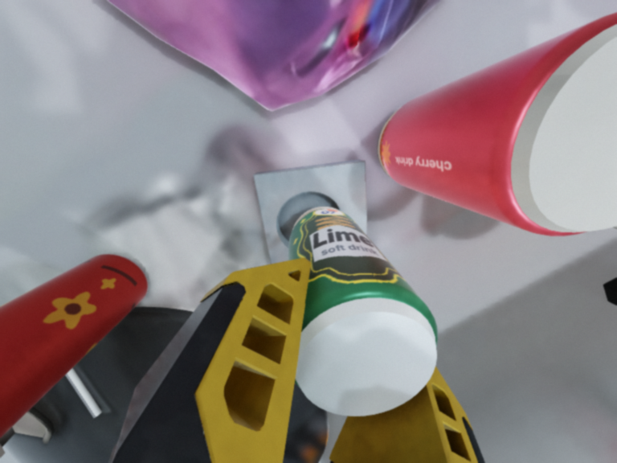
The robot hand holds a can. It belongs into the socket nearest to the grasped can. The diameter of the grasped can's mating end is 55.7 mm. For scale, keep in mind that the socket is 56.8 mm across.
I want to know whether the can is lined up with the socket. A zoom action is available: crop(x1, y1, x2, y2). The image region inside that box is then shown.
crop(160, 120, 450, 410)
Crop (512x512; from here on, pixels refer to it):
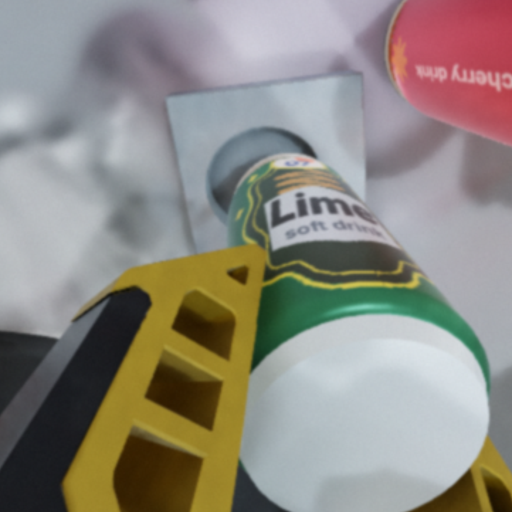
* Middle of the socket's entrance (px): (265, 185)
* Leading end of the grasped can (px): (288, 206)
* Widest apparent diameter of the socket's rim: 119 px
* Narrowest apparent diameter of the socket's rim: 112 px
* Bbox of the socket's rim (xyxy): [205, 126, 323, 239]
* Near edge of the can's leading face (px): (277, 154)
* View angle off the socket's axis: 19°
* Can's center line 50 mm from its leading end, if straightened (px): (302, 258)
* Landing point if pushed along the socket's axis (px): (287, 203)
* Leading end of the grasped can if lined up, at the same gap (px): (265, 189)
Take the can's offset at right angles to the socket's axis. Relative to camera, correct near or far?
Near
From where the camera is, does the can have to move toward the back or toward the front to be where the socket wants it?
front
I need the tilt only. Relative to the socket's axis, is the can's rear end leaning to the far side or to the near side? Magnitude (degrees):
0°
